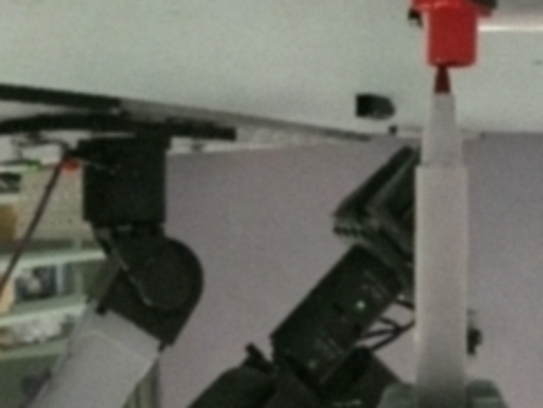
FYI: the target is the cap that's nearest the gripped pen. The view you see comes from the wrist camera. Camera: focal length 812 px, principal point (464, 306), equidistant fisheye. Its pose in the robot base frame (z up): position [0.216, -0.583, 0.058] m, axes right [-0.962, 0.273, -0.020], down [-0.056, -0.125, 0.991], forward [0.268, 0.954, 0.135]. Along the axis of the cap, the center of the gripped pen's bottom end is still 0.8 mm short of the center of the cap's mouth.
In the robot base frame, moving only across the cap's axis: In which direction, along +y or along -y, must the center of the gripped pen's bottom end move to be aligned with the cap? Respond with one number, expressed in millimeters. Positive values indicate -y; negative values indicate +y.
-3
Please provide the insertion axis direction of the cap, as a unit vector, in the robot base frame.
[0.00, 0.00, -1.00]
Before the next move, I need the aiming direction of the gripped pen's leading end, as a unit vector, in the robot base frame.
[0.02, 0.00, -1.00]
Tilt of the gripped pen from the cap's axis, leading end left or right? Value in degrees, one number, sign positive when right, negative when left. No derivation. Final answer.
-1
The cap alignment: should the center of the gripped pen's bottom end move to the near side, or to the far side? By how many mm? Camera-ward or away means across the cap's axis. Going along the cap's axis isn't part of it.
Unclear from this view: probably between 0 mm and 12 mm to the far side. I'd look again from closer, or from another side.
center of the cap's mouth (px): (451, 64)
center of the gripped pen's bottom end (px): (442, 66)
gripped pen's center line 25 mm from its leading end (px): (441, 204)
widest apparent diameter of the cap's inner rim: 40 px
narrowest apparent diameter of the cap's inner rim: 6 px
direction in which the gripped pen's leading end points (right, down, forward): [0.00, -0.99, -0.13]
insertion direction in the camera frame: [0.02, -0.99, -0.14]
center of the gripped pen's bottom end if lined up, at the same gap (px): (451, 68)
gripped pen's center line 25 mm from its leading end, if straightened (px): (439, 204)
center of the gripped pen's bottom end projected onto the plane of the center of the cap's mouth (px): (442, 61)
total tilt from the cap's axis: 1 deg
